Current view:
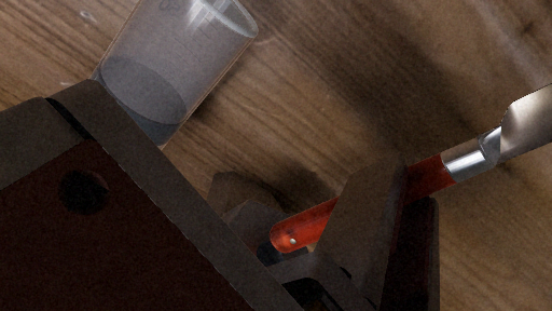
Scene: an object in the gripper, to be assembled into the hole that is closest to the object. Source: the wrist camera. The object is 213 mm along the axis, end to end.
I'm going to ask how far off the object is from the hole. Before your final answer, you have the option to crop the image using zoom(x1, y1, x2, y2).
zoom(230, 200, 340, 310)
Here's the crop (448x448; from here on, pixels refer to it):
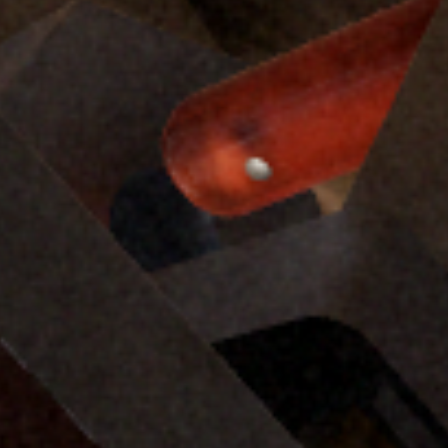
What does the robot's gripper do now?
Swing the object's rear end 8.3° to the near side, pivoting on its leading end. Move the object 6 mm toward the bottom of the picture and 2 mm to the near side. Then slide it straight in.
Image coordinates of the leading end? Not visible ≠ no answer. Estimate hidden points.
(185, 167)
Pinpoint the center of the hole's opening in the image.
(165, 235)
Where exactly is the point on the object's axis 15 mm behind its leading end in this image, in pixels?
(279, 127)
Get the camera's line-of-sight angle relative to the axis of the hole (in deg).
39.3
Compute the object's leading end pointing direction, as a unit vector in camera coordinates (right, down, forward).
[-0.70, 0.43, 0.57]
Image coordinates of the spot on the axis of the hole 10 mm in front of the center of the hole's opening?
(219, 216)
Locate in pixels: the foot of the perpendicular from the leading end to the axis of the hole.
(193, 225)
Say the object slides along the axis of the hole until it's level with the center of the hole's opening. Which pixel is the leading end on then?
(158, 178)
